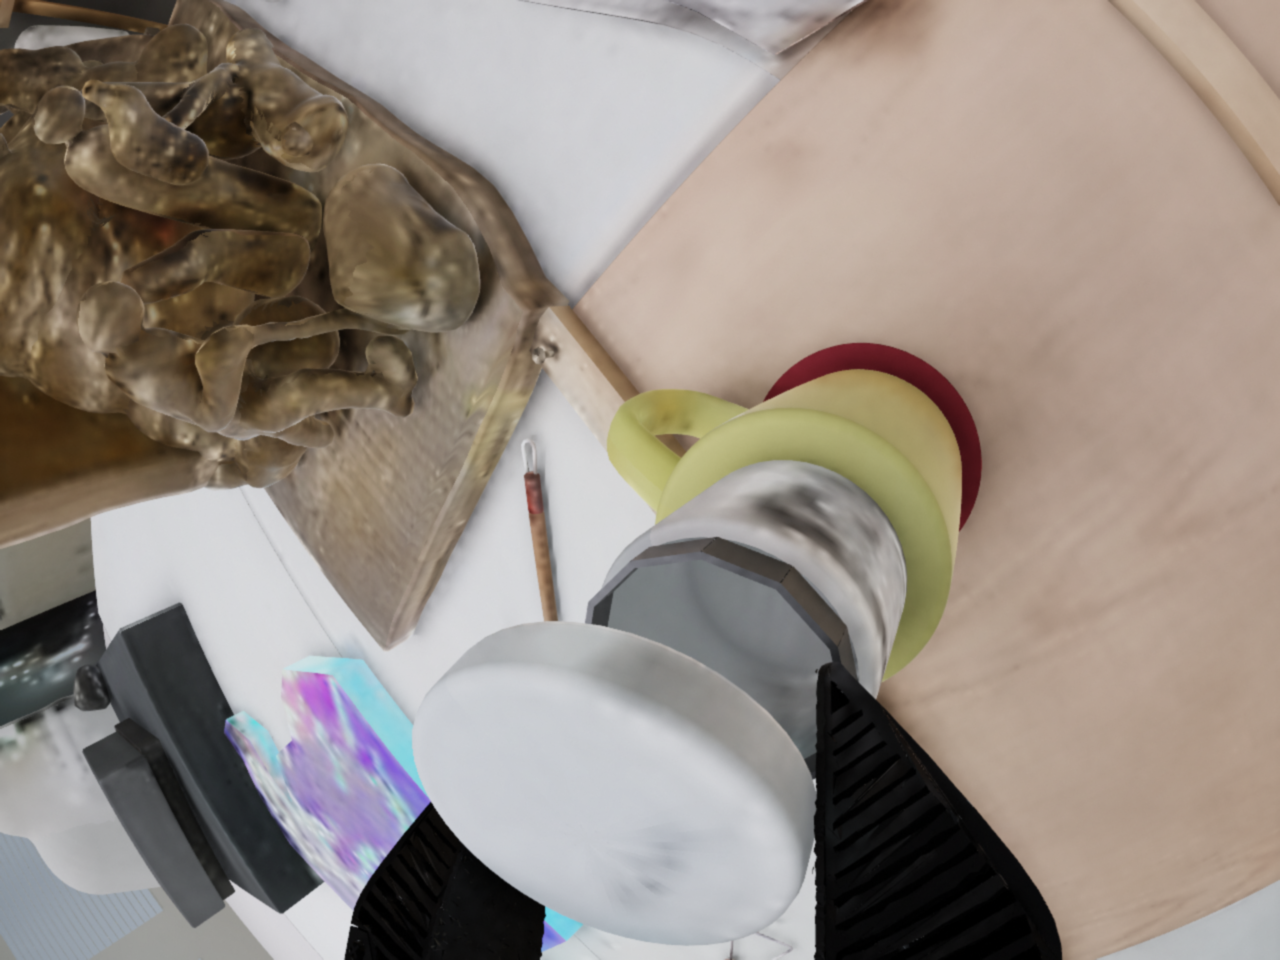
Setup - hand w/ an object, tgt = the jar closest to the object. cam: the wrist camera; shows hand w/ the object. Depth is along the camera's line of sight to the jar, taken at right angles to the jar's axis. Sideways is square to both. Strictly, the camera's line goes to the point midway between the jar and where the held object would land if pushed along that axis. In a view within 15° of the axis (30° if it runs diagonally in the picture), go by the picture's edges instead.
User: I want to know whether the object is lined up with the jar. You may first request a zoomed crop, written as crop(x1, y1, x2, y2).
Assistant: crop(330, 260, 960, 890)
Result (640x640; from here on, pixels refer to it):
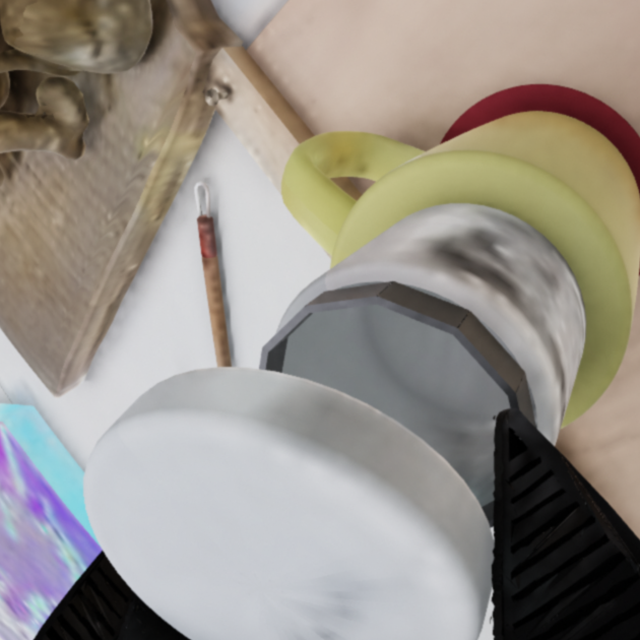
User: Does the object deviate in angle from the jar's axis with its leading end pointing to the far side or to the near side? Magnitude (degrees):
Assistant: 1 deg to the near side
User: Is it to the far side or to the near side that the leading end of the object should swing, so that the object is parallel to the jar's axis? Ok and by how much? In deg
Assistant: 1 deg to the far side
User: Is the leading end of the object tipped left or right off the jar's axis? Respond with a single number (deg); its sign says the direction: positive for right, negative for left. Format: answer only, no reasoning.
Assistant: -9
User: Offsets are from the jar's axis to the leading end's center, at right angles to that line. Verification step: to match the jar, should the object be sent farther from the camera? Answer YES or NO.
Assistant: NO
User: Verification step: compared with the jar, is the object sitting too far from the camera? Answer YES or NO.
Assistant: YES
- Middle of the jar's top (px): (380, 436)
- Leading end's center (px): (290, 534)
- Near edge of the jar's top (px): (460, 331)
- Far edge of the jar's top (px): (318, 512)
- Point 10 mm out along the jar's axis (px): (355, 468)
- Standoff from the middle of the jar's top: 27.3 mm
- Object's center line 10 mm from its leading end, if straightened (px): (253, 577)
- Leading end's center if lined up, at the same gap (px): (303, 533)
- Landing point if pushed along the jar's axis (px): (369, 439)
